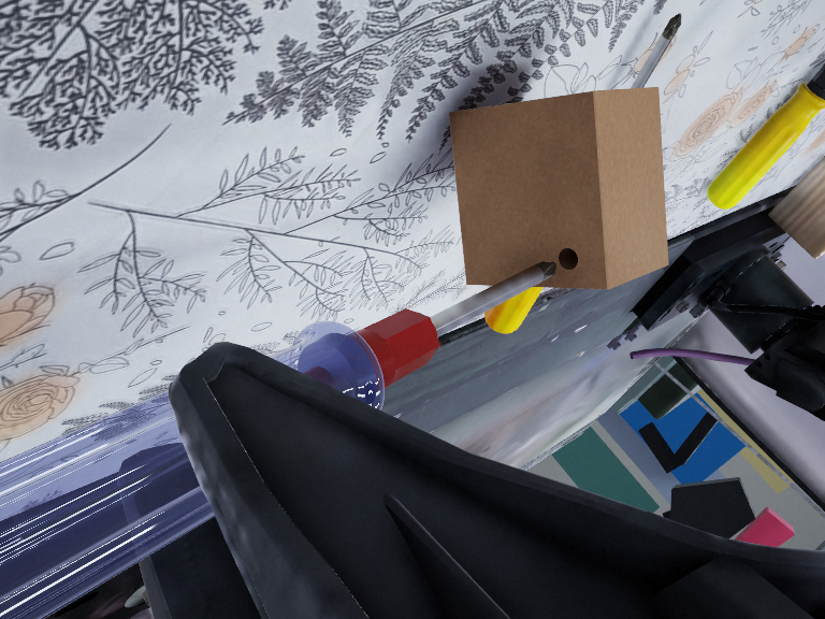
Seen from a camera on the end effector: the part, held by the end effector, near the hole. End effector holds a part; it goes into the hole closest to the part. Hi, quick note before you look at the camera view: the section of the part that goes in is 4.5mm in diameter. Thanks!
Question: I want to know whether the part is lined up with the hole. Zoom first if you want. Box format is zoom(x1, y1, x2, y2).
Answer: zoom(480, 190, 620, 330)
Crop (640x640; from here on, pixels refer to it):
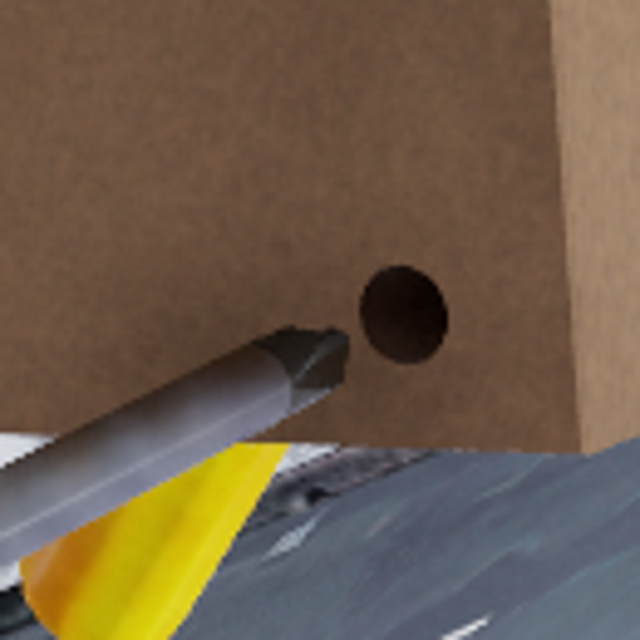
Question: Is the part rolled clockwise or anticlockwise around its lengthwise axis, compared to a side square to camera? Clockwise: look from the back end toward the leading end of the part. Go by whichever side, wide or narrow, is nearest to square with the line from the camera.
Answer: clockwise
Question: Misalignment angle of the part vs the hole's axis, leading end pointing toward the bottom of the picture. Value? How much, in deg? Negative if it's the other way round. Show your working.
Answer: Leading end at (342, 341)
30 mm back along its center line: (53, 489)
If it were straight, that would be at (18, 450)
The difference has a component of 48.5 px toward the bottom of the picture
At about 20.1 px/mm, that's 48.5 / 20.1 = 2.4 mm
Its back end leans asin(2.4 / 30) = 5° that way, so its leading end points toward the top of the picture
Answer: -5
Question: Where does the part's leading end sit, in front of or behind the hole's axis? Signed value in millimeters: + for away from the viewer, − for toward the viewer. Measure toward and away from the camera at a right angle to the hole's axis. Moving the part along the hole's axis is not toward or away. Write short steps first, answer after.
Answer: Leading end at (342, 341), hole at (403, 315)
Gap along the axis ≈ 3.8 mm
Pushed straight in, it lands at (379, 329)
Its miss has a component of 27.5 px away from the viewer
Scale that way ≈ 15.2 px/mm
Offset = 27.5 / 15.2 = 1.8 mm
Answer: 1.8
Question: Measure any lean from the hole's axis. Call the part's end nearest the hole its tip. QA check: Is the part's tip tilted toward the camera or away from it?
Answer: The tip is tilted 2° away from the camera.
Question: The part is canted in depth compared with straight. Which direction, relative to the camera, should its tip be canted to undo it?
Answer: Toward the camera
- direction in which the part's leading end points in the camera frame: [0.61, -0.29, 0.74]
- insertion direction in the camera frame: [0.66, -0.22, 0.72]
